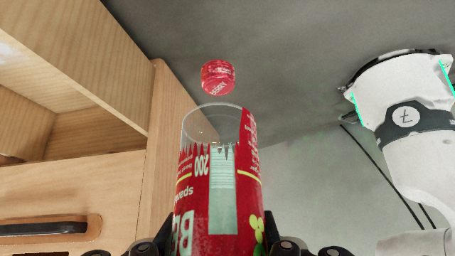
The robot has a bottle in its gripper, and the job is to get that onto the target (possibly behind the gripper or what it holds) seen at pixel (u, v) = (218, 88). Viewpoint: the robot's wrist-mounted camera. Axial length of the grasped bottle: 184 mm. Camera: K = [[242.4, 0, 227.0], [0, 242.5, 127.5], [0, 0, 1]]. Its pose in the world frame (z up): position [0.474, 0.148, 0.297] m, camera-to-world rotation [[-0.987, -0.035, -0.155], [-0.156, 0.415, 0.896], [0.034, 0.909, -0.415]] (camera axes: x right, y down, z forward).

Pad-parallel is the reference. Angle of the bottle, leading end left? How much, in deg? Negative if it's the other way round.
+1
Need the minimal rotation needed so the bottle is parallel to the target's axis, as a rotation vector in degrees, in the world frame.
[-12, -3, 0]
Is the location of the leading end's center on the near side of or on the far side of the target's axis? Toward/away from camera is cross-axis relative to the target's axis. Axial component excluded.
Near side
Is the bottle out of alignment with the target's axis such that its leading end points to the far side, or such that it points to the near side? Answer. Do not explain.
Far side
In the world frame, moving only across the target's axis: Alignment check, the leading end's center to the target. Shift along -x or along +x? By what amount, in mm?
0 mm
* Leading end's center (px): [218, 123]
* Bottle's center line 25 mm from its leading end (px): [218, 151]
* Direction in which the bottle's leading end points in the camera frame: [-0.02, -0.80, 0.60]
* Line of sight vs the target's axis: 56 deg
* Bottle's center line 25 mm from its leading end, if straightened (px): [219, 155]
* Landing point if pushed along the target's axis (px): [218, 86]
